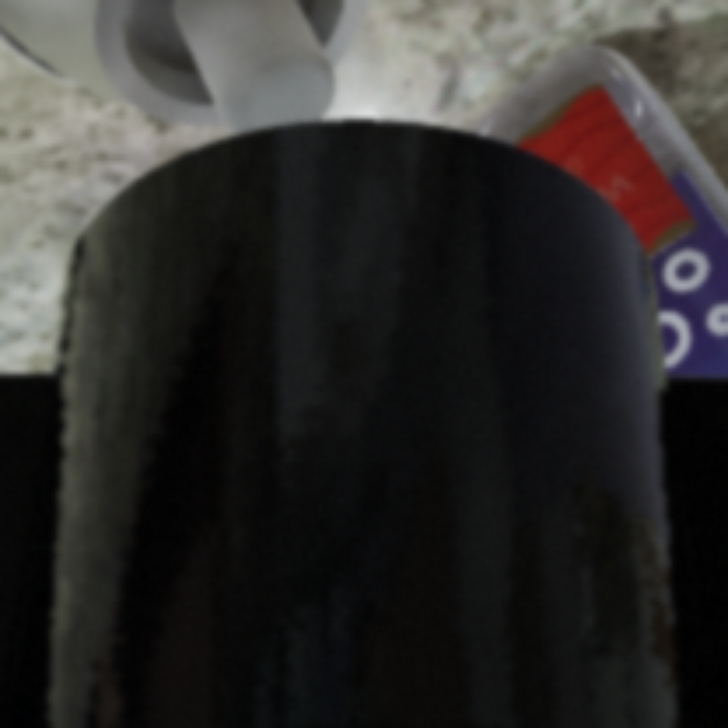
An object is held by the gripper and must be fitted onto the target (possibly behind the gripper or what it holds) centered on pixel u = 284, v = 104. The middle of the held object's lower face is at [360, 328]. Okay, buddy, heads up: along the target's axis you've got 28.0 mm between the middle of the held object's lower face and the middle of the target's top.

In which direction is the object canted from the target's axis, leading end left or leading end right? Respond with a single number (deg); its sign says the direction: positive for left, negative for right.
-21
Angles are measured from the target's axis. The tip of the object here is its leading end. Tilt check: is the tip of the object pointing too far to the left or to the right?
right
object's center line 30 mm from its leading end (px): [362, 639]
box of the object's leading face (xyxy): [63, 117, 655, 474]
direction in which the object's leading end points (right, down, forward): [-0.02, -0.86, 0.50]
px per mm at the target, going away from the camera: 7.2
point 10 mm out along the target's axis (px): [320, 174]
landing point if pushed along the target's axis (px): [254, 116]
